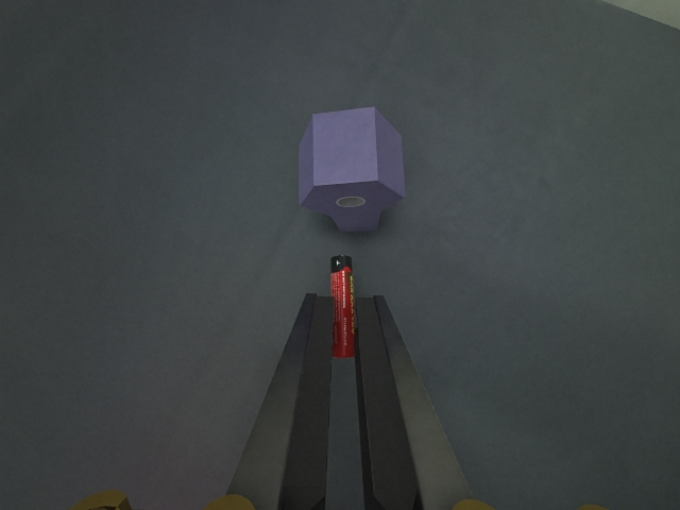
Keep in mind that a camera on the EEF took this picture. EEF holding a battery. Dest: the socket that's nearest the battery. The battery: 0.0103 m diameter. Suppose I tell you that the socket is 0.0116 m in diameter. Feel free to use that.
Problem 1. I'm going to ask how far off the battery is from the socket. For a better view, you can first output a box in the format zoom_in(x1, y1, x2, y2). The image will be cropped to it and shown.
zoom_in(220, 130, 440, 350)
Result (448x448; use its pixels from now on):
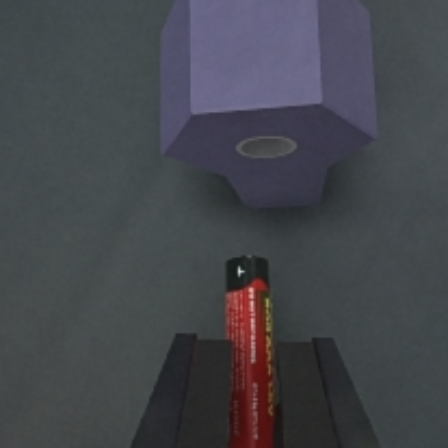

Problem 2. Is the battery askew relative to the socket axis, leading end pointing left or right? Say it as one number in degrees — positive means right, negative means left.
0

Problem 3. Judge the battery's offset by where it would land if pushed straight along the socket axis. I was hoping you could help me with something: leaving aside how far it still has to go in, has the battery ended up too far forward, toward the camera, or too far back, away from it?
back

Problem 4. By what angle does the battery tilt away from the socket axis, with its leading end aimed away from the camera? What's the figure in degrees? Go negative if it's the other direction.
+5

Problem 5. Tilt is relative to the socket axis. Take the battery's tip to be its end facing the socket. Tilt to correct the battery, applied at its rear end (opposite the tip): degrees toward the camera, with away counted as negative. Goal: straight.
-5°

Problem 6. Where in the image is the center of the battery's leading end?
(247, 256)

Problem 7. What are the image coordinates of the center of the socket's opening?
(266, 147)

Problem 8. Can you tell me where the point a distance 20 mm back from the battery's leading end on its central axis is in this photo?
(249, 344)

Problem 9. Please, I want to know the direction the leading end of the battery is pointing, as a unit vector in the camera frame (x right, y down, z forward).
[-0.02, -0.97, 0.24]

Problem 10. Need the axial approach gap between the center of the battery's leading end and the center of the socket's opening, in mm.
23.7

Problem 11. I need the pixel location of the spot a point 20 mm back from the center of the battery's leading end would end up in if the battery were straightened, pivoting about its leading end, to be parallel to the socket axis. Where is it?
(249, 345)

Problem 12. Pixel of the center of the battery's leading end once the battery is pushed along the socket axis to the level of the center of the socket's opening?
(244, 157)

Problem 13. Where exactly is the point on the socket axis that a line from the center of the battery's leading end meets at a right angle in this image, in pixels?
(269, 251)

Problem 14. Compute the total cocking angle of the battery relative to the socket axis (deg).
5
